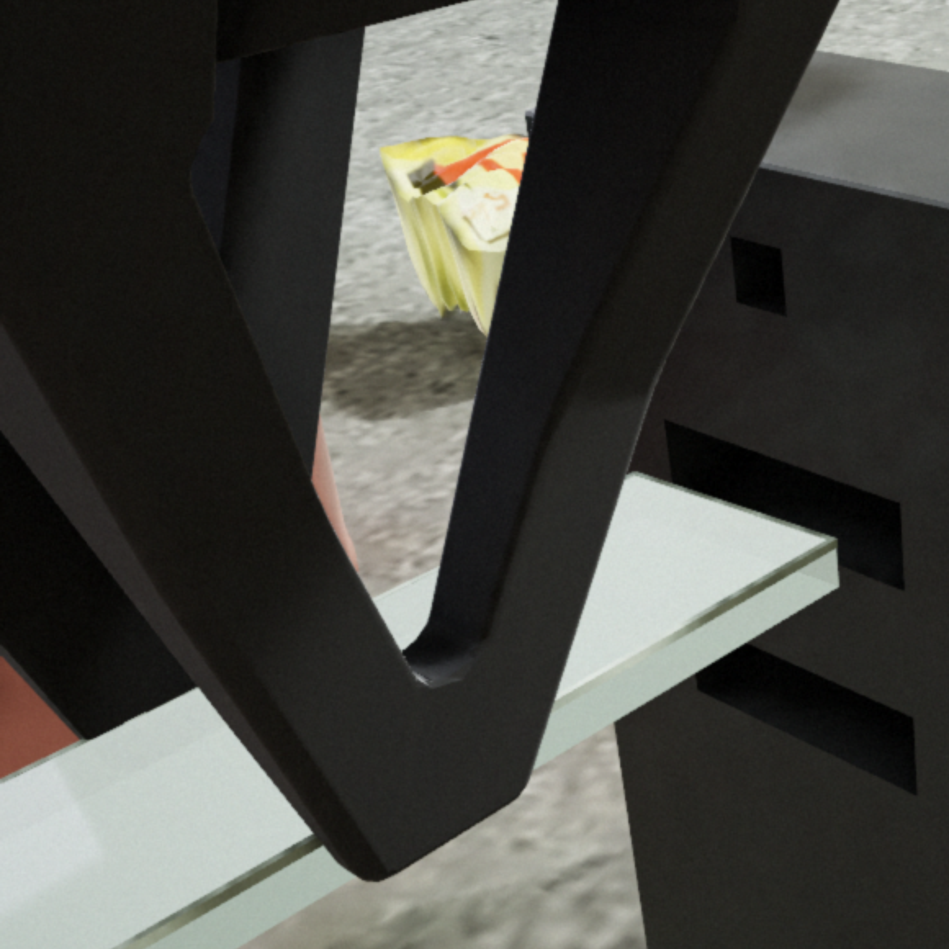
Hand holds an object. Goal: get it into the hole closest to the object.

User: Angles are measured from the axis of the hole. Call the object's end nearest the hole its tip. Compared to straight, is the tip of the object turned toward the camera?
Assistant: No
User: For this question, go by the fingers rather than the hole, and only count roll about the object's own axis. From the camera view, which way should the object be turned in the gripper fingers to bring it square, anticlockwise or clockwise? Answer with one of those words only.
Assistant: clockwise
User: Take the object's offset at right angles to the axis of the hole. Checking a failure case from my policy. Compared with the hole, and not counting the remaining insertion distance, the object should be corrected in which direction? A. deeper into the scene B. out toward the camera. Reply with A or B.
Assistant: B
